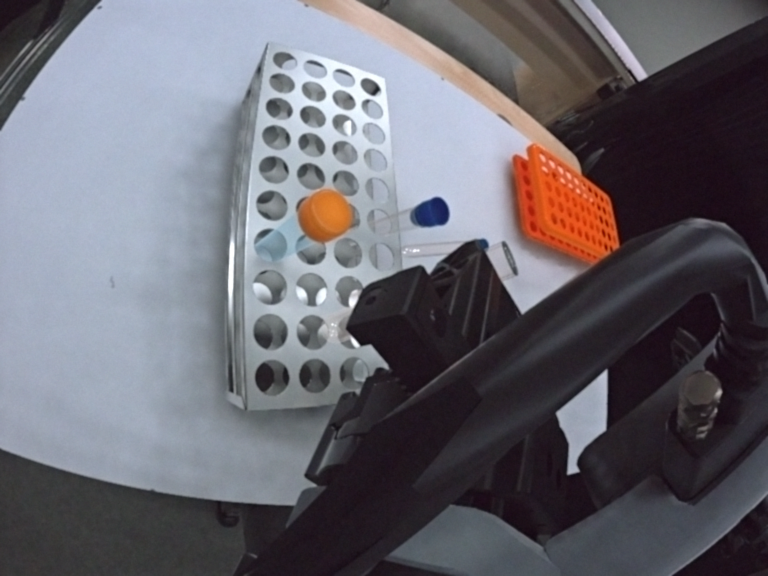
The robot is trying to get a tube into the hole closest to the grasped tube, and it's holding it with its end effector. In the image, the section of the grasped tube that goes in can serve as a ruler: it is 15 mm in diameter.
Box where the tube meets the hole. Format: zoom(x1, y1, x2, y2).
zoom(270, 280, 370, 380)
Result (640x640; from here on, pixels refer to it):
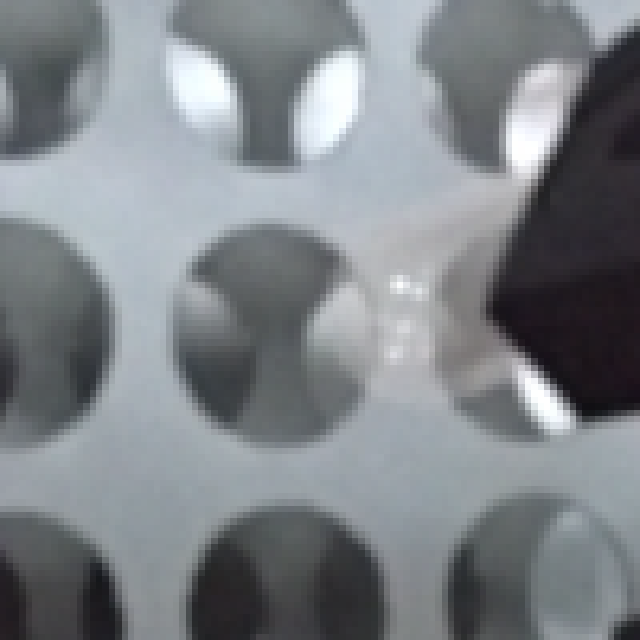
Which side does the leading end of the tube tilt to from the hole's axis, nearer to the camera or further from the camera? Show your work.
If it were straight, the tube would be seen about 24° from end-on
It's seen about 52° from end-on
Its rear end leans 52 - 24 = 28° further from the camera, so its leading end points nearer to the camera
So: Nearer
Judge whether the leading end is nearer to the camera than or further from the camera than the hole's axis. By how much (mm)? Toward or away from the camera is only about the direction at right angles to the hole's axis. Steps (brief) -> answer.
Leading end at (353, 336), hole at (276, 336)
Gap along the axis ≈ 9.3 mm
Pushed straight in, it lands at (310, 346)
Its miss has a component of 31.6 px further from the camera
Scale that way ≈ 10.99 px/mm
Offset = 31.6 / 10.99 = 2.9 mm
So: Further, 2.9 mm
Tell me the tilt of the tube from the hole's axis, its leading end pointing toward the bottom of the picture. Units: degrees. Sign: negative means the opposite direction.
7
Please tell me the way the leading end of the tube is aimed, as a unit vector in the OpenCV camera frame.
[-0.82, 0.35, 0.45]
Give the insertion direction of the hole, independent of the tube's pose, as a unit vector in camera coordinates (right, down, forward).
[-0.53, 0.19, 0.83]
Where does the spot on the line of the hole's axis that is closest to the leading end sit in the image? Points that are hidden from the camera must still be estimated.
(317, 327)
